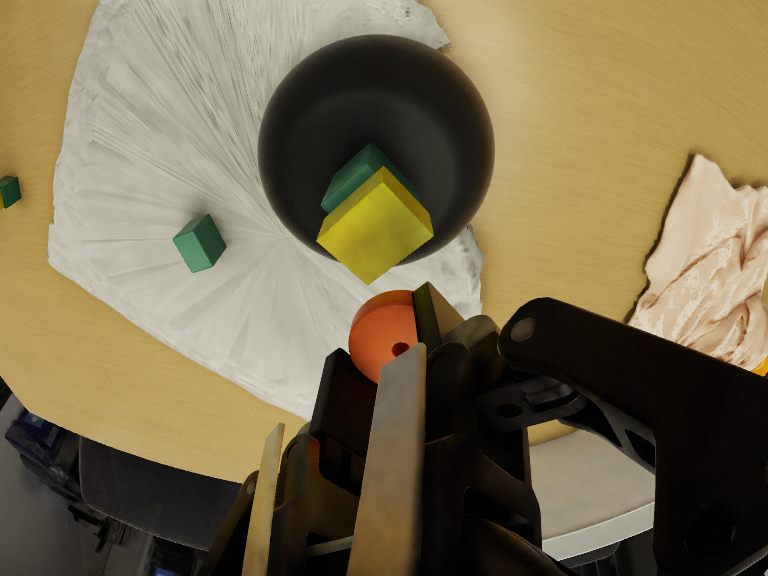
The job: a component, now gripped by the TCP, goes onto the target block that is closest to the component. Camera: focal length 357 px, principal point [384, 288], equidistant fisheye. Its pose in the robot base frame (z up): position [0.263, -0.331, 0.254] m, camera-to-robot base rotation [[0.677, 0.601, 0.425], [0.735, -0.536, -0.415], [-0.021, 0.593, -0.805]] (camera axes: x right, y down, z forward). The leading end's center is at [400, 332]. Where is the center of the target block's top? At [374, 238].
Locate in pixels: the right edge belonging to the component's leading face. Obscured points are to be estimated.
[449, 333]
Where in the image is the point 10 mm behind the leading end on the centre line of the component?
[401, 348]
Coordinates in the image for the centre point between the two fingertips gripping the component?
[395, 337]
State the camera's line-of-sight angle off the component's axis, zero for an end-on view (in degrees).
33.1°
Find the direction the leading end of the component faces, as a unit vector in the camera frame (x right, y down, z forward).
[0.03, -0.44, 0.90]
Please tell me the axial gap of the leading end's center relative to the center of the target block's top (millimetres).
26.0 mm
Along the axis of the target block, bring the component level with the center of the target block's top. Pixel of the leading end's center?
[399, 289]
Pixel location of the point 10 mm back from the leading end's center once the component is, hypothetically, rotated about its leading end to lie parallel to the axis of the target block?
[401, 352]
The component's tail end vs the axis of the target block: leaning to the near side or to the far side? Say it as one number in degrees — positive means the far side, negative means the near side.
-10.5
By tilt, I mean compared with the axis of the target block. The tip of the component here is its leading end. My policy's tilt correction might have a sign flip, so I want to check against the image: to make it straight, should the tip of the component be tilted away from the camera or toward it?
The tip should be tilted toward the camera.
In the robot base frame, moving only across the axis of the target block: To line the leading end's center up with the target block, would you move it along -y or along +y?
+y
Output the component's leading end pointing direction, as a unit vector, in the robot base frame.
[0.14, -0.12, -0.98]
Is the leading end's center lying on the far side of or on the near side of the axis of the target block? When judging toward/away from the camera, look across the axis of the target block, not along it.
far side
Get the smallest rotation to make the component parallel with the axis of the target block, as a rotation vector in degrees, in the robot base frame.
[7, 8, 0]
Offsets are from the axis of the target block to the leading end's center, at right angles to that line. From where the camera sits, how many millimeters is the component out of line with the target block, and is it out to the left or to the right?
10.6 mm, to the right
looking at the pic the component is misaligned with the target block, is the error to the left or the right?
to the right
